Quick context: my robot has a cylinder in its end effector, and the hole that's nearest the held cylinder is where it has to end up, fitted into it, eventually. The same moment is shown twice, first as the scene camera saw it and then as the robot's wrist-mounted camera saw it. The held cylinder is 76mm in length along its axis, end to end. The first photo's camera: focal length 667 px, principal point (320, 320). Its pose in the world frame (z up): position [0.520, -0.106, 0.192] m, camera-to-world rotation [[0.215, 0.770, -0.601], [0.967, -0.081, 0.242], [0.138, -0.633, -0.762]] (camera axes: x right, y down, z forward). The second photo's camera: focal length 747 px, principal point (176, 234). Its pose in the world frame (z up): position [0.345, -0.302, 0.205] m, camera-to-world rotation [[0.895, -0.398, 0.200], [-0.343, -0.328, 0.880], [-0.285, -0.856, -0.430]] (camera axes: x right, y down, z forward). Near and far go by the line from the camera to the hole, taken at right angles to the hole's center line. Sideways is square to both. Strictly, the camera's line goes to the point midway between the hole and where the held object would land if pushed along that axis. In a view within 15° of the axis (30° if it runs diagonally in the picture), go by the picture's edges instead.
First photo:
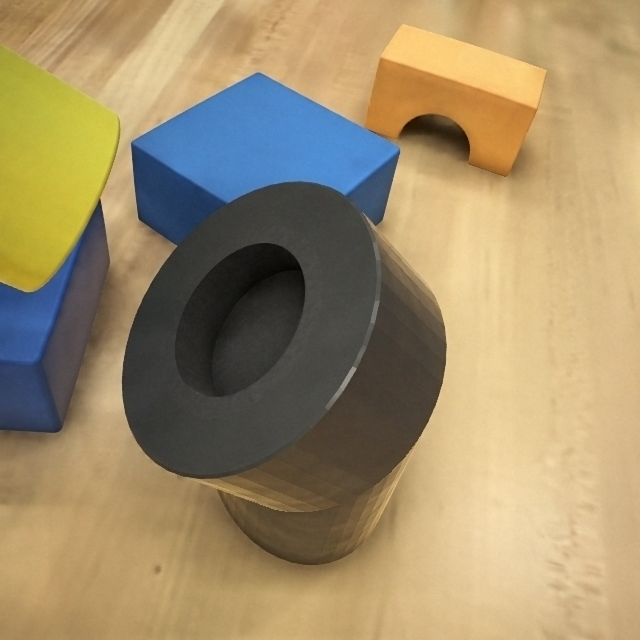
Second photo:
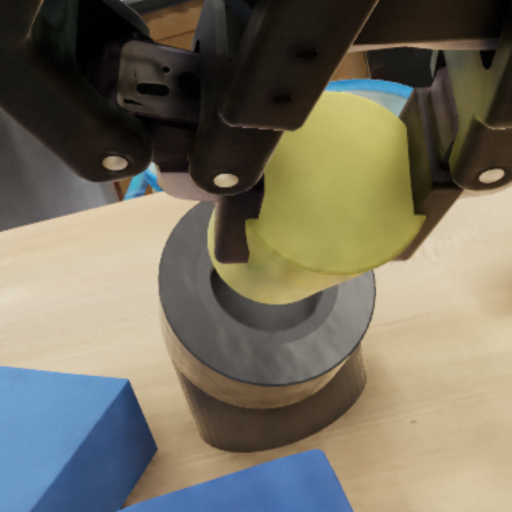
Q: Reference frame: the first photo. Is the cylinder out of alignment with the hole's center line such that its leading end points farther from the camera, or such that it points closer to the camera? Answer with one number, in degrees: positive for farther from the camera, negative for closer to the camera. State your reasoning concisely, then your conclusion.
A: If it were straight, the cylinder would be seen about 65° from end-on
It's seen about 78° from end-on
Its rear end leans 78 - 65 = 13° farther from the camera, so its leading end points closer to the camera
Final answer: -13

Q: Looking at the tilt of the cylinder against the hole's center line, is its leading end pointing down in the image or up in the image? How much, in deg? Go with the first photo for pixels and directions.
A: Up, 8°

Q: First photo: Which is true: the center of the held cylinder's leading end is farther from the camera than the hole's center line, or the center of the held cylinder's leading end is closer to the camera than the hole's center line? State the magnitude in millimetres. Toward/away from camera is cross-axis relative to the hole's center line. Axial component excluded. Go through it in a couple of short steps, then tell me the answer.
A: The first photo: leading end at (71, 202), hole at (236, 316)
The second photo: leading end at (273, 240), hole at (267, 278)
Let g be the gap along the axis, d the offset away from the first photo's camera, and s the offset downward in the first photo
s ≈ -0.5 mm
In the first photo it looks 39.0 mm out along the axis: 0.75 g + 0.66 d = 39.0
In the second photo it looks 11.0 mm out along the axis: 0.39 g - 0.91 d - 0.16 s = 11.0
Solving: g = 45.4 mm, d = 7.5 mm
Final answer: Farther, 7.5 mm

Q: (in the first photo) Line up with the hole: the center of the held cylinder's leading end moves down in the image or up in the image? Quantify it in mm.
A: Down, 0.5 mm
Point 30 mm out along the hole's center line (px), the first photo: (144, 254)
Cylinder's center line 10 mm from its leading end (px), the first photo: (21, 177)
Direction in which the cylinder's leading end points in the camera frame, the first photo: [0.73, 0.37, 0.57]
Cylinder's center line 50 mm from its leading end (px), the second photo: (307, 204)
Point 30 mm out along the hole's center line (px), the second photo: (278, 243)
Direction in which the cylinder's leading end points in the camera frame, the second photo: [-0.03, 0.18, 0.98]
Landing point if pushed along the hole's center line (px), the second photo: (256, 294)
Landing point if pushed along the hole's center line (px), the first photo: (221, 303)
